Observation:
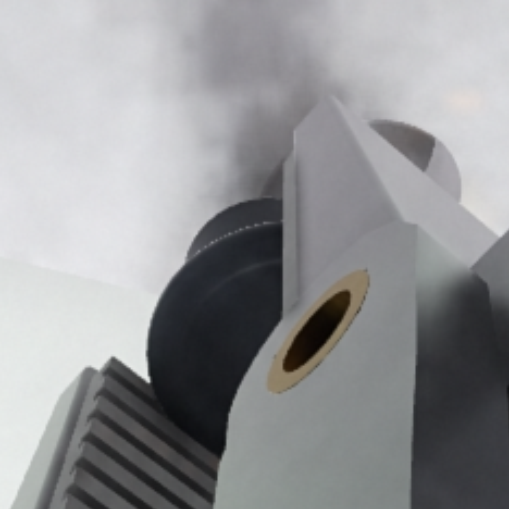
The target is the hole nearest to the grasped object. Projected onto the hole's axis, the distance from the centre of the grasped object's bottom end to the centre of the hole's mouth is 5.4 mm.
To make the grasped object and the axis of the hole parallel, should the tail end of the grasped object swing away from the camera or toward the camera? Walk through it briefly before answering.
Leading end at [263, 270]
10 mm back along its center line: [276, 318]
If it were straight, that would be at [281, 338]
The difference has a component of 18.6 px toward the camera
At about 7.61 px/mm, that's 18.6 / 7.61 = 2.4 mm
Its tail end leans asin(2.4 / 10) = 14° that way, so its leading end points away from the camera
Final answer: Away
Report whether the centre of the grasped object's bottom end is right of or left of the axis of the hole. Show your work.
Leading end at [263, 270], hole at [359, 207]
Gap along the axis ≈ 5.4 mm
Pushed straight in, it lands at [255, 236]
Its miss has a component of 108.1 px left
Scale that way ≈ 9.7 px/mm
Offset = 108.1 / 9.7 = 11.1 mm
Final answer: Left
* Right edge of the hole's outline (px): [460, 176]
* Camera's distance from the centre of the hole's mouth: 13.1 cm
